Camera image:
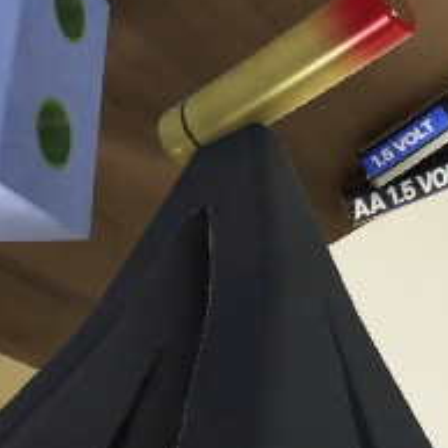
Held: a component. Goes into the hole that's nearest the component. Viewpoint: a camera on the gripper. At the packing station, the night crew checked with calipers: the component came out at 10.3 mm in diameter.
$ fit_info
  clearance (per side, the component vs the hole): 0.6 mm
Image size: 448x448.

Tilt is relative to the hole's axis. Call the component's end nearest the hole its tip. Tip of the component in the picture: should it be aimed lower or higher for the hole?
higher

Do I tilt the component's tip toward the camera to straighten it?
Yes.

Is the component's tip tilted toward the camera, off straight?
No.

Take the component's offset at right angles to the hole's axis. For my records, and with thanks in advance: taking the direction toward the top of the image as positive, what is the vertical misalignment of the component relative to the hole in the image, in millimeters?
-3.7 mm

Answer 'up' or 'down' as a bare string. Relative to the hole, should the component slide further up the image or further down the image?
up
